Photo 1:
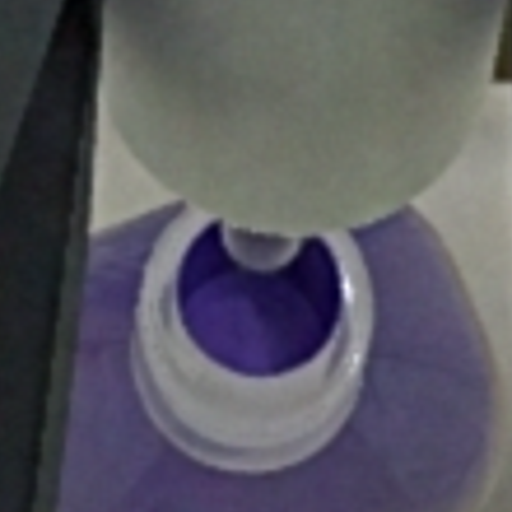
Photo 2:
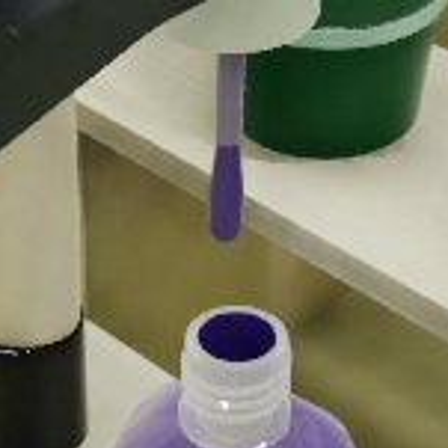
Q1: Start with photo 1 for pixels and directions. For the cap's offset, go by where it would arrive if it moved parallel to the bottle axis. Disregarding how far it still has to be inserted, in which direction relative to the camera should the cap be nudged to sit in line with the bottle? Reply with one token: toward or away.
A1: away
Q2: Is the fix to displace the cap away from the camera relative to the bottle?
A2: Yes
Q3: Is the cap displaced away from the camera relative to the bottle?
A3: No
